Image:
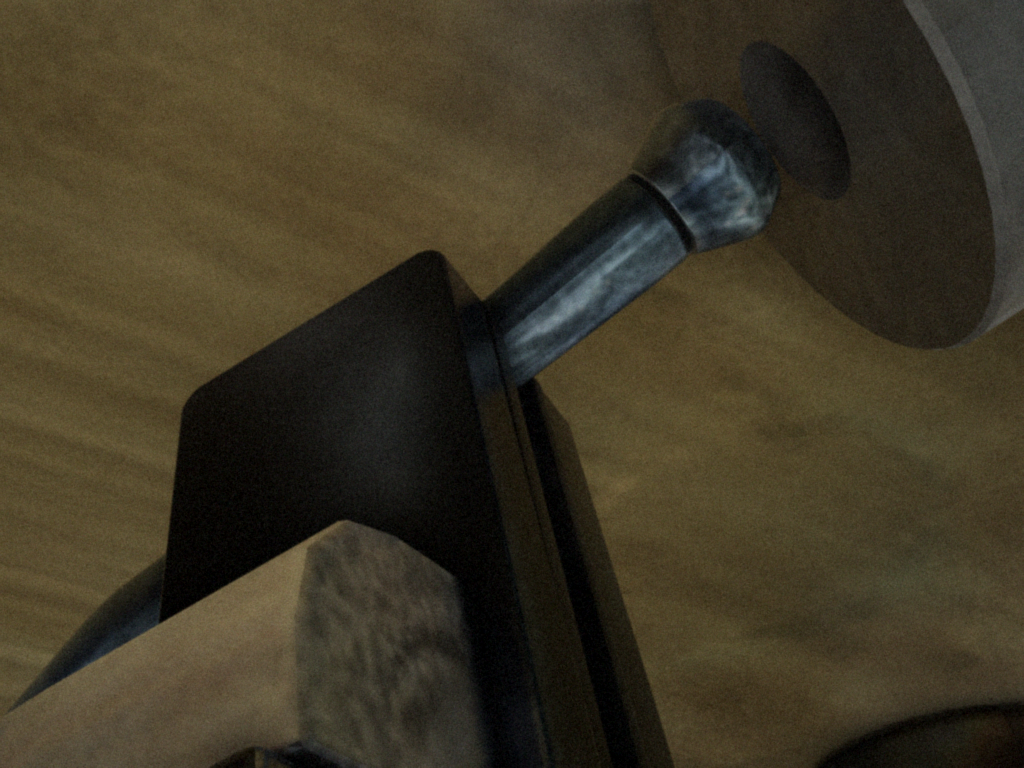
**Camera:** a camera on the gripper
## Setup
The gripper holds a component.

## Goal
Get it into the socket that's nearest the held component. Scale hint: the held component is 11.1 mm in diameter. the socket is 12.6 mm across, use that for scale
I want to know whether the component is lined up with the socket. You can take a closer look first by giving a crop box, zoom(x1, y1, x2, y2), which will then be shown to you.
zoom(300, 0, 920, 620)
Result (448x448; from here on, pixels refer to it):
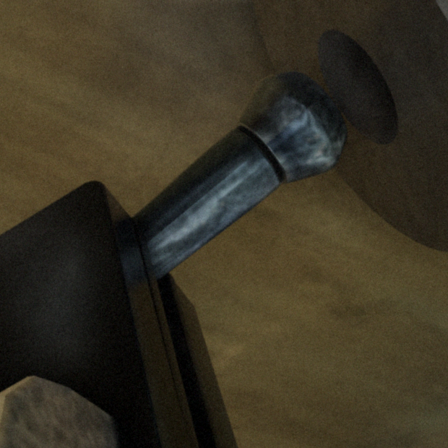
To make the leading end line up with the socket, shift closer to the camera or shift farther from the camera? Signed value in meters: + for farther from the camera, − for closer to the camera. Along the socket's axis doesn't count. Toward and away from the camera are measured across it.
0.0005
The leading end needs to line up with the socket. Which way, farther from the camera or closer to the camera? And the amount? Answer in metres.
Farther, 0.0005 m
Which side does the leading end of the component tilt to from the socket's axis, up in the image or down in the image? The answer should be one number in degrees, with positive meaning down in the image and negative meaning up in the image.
-7
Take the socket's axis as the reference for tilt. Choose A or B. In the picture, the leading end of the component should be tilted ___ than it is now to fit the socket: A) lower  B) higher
A
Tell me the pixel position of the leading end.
[319, 105]
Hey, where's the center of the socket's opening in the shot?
[355, 88]
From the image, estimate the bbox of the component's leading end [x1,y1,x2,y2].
[285, 63, 355, 146]
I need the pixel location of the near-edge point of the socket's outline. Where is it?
[381, 73]
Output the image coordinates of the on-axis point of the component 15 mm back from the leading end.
[200, 203]
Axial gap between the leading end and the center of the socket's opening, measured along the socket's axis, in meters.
0.0041 m
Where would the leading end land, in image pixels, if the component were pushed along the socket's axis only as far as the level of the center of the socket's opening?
[354, 83]
